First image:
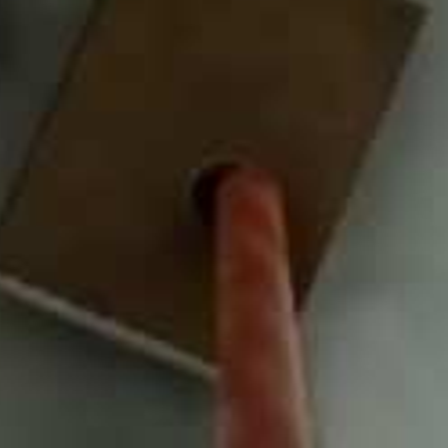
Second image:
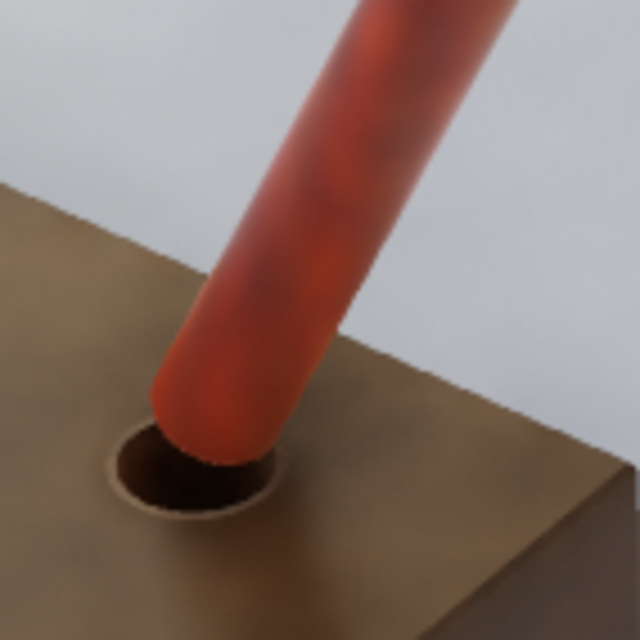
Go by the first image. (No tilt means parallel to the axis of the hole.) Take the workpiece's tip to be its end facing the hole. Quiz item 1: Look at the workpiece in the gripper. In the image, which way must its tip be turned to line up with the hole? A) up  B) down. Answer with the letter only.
B
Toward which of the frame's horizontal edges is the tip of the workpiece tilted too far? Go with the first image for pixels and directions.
Toward the top edge
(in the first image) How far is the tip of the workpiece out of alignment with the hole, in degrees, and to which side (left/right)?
6 degrees, right
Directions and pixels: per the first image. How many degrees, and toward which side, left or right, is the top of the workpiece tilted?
6 degrees, left
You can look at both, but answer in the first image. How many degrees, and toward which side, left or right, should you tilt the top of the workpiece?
6 degrees, right
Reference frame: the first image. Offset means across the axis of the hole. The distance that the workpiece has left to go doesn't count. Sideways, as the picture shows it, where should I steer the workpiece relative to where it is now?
Further left
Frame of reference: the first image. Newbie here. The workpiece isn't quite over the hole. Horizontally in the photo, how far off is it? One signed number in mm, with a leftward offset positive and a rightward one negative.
-3 mm
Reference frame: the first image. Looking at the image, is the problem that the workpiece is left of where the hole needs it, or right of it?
It's right of it.
